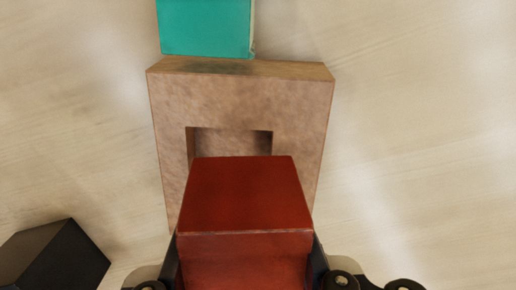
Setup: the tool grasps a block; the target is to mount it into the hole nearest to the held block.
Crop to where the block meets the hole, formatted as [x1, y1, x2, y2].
[120, 40, 370, 290]
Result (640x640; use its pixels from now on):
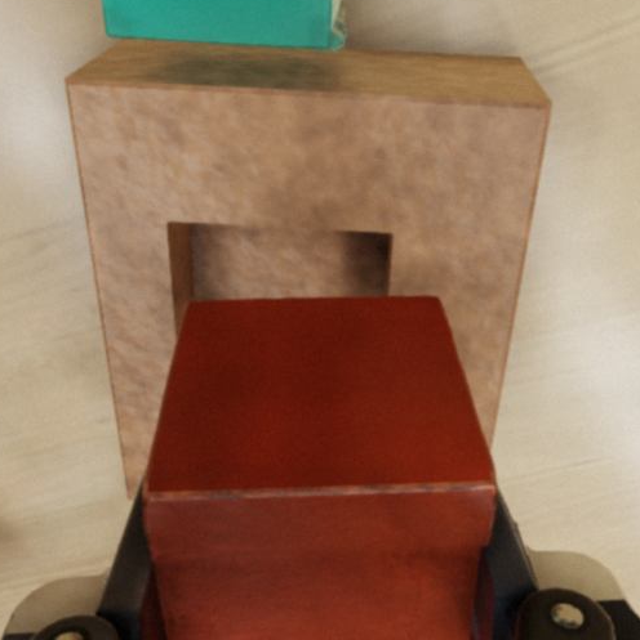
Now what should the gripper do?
Tilt the block's back end 5.5° left, pivoting on its leading end. Shift the block 10.9 mm left. Then guide it straight in.
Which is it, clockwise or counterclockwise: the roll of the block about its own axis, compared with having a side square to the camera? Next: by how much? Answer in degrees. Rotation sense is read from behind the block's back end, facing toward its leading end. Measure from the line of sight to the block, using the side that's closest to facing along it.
clockwise, 0.2°
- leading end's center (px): (315, 394)
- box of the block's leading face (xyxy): [184, 293, 441, 482]
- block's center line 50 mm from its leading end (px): (319, 602)
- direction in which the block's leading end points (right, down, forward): [-0.06, -0.50, 0.87]
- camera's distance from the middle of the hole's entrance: 17.8 cm
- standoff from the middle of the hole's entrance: 24.6 mm
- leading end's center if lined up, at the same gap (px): (265, 384)
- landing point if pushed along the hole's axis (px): (323, 330)
